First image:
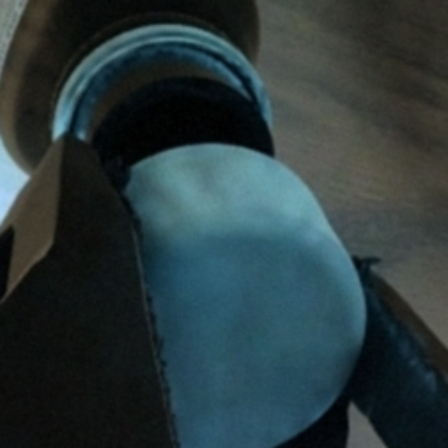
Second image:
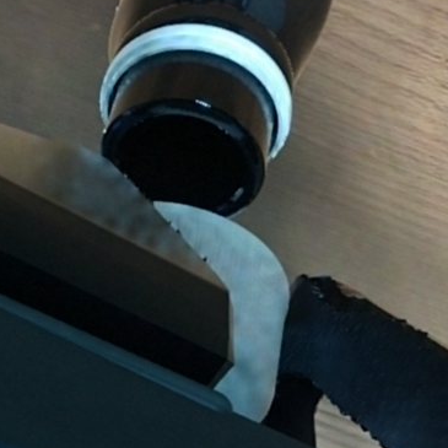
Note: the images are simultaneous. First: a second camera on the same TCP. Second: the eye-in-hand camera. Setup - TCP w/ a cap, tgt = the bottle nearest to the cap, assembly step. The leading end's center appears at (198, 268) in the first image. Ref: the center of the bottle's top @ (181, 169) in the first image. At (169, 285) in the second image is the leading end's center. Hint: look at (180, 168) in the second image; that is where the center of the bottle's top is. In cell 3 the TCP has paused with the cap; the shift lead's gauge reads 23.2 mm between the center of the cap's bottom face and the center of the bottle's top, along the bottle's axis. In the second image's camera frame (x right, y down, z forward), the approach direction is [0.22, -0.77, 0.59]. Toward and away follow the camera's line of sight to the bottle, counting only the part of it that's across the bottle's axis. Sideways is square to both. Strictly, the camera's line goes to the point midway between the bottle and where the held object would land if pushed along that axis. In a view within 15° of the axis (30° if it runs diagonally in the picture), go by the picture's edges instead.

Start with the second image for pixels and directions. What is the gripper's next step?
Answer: Shift the cap 2.1 mm left and 1.9 mm farther from the camera. Then push it straight on.
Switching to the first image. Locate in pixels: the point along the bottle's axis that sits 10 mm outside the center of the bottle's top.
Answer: (196, 203)
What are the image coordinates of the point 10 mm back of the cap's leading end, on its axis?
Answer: (218, 314)
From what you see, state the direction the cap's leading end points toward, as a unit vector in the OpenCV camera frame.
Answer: [-0.23, -0.35, 0.91]
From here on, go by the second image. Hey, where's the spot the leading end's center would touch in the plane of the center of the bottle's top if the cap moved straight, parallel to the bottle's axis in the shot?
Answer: (197, 162)
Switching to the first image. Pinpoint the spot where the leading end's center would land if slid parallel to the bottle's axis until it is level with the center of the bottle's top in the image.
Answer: (162, 182)
